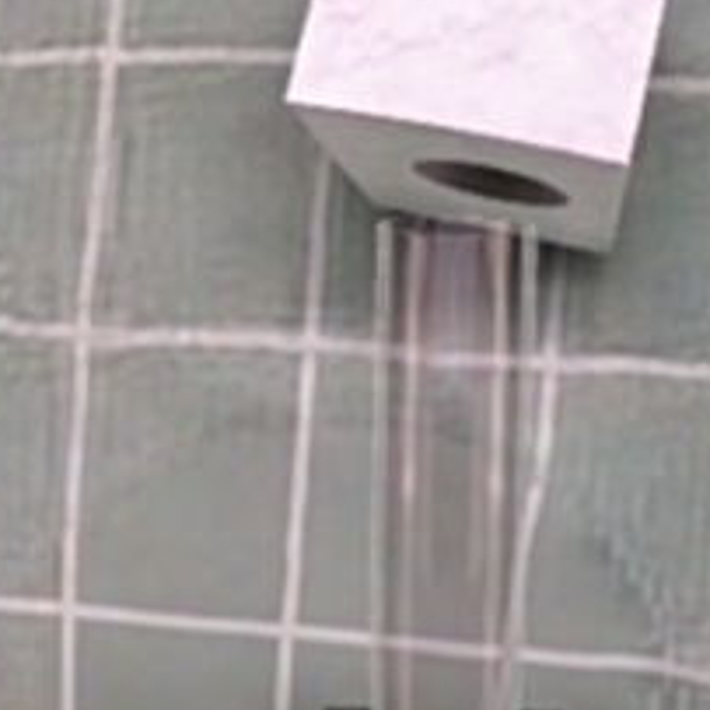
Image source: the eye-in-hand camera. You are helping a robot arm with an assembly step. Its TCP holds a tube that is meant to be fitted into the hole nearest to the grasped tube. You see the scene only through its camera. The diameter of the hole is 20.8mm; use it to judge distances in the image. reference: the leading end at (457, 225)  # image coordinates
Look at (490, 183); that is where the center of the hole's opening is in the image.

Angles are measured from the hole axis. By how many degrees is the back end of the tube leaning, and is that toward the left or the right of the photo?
11°, toward the right.

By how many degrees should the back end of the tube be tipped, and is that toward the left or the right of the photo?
11°, toward the left.

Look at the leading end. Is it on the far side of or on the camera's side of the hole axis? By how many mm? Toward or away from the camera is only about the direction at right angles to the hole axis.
Hard to tell from this view: somewhere between 6.0 mm to the camera's side and 4.0 mm to the far side. I'd look again from closer, or from another side.

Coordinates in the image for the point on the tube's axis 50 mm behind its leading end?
(447, 612)

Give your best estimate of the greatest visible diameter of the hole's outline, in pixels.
162 px

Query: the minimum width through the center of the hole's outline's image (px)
32 px

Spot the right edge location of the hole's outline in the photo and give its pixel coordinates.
(569, 202)

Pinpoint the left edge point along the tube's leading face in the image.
(378, 223)

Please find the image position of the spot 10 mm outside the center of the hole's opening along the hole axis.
(473, 257)

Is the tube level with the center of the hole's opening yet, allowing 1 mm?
no

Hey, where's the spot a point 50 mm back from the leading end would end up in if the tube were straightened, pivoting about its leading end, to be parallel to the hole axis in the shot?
(372, 605)

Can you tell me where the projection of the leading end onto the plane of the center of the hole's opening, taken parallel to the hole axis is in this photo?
(469, 175)
